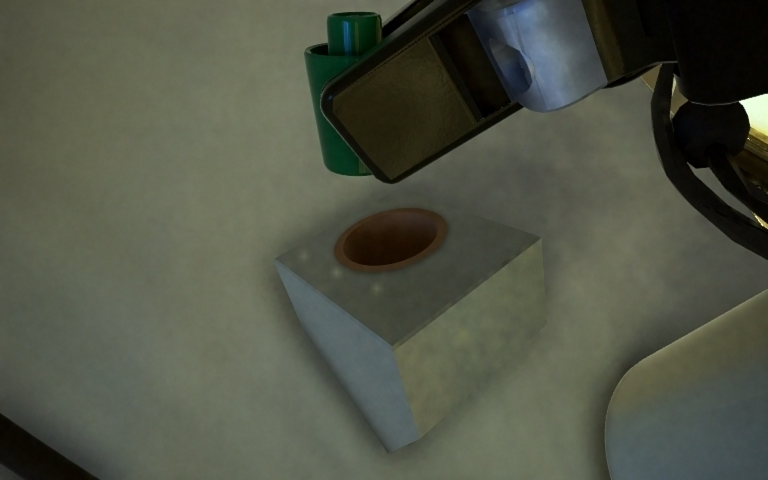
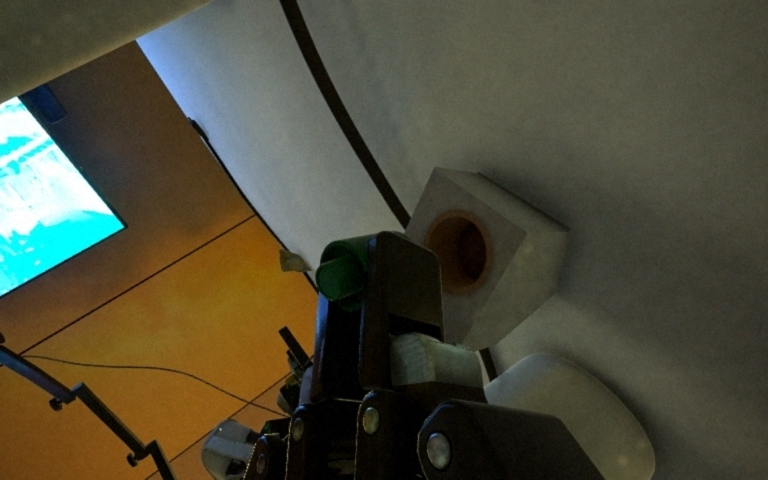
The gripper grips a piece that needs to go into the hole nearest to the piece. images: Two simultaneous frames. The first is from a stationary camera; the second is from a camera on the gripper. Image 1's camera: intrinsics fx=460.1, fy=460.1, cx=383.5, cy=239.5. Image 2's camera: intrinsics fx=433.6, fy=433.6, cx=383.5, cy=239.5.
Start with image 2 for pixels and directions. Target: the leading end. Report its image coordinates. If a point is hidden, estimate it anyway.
(397, 256)

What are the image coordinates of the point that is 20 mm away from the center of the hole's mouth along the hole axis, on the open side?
(413, 255)

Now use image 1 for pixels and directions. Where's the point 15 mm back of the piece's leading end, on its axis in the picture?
(357, 87)

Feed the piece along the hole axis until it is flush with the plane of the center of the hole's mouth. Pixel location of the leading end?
(385, 247)

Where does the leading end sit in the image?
(361, 161)

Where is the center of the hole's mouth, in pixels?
(389, 236)

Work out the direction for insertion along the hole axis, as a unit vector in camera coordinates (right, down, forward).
[0.23, 0.83, 0.51]

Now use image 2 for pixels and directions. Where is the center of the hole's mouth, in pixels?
(455, 252)

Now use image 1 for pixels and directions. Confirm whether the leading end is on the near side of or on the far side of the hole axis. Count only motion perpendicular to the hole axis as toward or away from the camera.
near side

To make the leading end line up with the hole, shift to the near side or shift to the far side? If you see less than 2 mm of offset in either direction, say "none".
far side

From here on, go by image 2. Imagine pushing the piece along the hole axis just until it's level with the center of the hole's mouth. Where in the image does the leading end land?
(444, 253)

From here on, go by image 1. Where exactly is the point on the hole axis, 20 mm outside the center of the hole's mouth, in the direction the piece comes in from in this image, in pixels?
(369, 160)

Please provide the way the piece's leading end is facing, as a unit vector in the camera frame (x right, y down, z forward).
[0.02, 0.86, 0.51]

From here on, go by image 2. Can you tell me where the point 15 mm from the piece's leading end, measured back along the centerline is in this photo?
(362, 269)

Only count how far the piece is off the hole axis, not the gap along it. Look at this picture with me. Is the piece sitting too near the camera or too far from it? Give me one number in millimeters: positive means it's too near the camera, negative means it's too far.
-5 mm

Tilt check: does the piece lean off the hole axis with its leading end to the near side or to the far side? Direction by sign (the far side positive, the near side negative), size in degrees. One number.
3

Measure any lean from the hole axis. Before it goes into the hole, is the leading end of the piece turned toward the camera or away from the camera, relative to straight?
away
